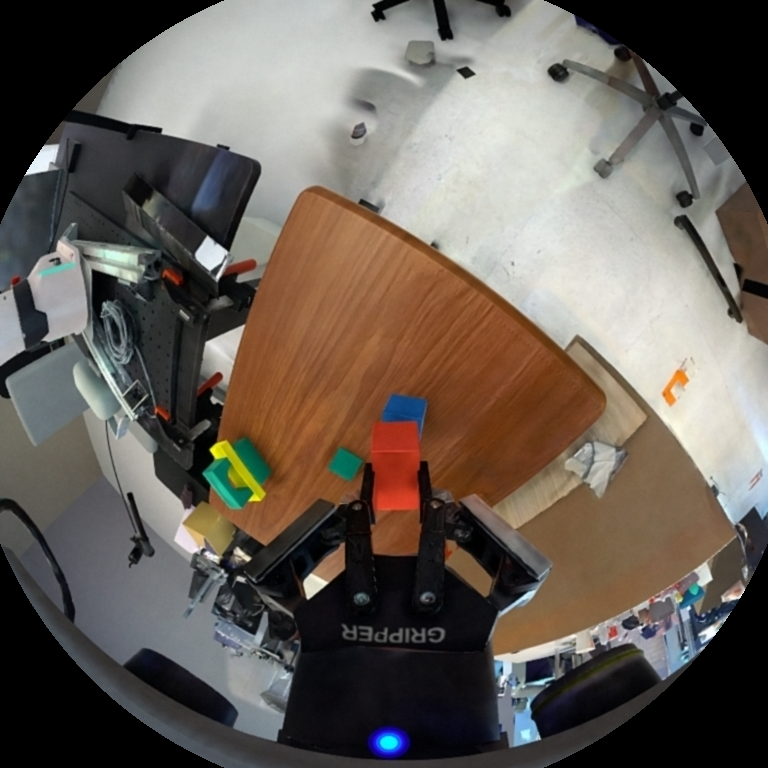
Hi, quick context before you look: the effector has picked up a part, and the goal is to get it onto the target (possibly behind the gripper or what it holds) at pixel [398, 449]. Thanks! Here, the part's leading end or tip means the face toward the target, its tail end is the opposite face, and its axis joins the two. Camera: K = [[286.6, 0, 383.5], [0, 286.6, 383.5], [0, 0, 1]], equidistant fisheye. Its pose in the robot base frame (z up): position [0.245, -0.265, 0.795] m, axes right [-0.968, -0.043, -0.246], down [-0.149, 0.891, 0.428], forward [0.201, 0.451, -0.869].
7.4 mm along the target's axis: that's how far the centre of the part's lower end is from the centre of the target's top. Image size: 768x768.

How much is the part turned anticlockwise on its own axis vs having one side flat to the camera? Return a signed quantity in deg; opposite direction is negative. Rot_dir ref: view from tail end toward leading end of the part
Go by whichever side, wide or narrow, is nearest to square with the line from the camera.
1
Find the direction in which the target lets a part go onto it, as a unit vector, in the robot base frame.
[0.00, 0.00, -1.00]
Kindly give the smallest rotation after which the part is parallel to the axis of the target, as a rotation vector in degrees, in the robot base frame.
[3, 13, 0]
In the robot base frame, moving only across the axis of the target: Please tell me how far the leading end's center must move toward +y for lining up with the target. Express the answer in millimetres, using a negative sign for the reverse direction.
1.7
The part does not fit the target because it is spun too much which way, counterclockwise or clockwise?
counterclockwise
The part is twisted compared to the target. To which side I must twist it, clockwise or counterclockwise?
Clockwise
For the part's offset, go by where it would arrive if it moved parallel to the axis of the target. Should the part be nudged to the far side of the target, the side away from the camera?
Yes
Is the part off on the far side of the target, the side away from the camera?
No
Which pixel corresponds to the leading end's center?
x=396, y=453
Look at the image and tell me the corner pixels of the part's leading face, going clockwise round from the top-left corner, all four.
x=373, y=421, x=417, y=420, x=415, y=479, x=378, y=480
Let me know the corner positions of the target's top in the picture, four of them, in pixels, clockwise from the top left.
x=381, y=412, x=422, y=419, x=413, y=480, x=378, y=473
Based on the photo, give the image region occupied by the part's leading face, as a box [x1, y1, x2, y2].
[373, 420, 417, 480]
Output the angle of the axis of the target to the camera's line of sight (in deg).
40°
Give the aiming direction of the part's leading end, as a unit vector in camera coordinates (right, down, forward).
[0.03, -0.50, 0.86]
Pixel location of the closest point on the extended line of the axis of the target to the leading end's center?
x=396, y=455
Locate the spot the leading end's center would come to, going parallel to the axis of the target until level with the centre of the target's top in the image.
x=398, y=447
